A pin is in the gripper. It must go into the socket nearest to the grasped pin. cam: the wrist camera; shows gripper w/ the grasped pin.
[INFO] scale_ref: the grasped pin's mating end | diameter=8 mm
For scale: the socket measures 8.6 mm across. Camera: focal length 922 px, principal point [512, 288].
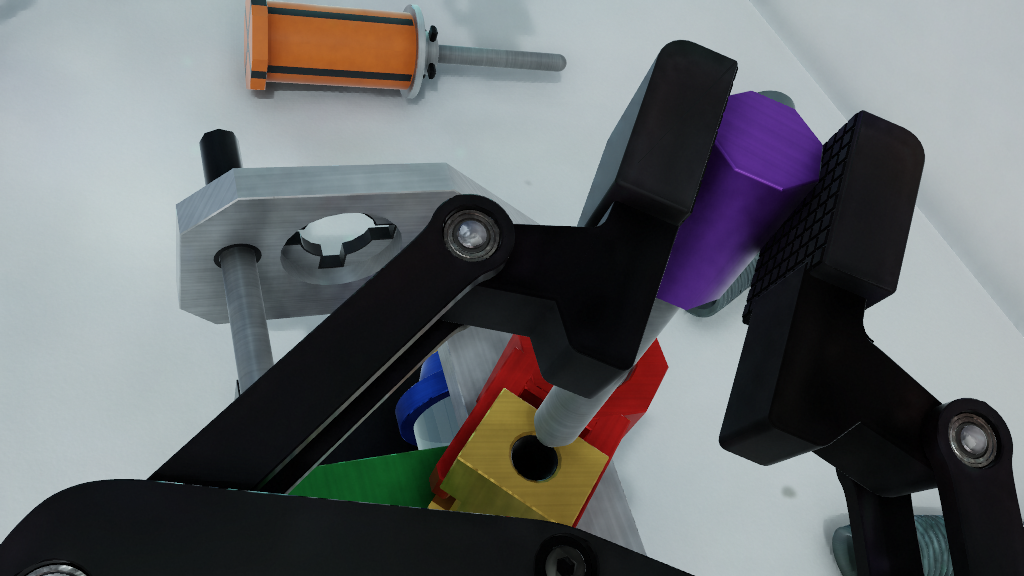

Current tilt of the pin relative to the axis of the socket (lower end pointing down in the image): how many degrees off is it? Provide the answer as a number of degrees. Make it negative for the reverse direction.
-2
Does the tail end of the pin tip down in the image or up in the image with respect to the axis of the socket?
Down
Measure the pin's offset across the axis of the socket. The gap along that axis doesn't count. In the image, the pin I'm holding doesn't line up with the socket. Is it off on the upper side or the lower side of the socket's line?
lower
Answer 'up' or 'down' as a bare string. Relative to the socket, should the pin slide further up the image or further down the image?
up
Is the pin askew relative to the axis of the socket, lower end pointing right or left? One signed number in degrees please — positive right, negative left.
1
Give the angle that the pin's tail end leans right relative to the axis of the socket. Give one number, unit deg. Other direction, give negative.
-1
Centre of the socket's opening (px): [535, 457]
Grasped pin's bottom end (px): [549, 433]
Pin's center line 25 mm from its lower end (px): [599, 365]
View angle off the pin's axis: 30°
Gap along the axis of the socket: 14.8 mm
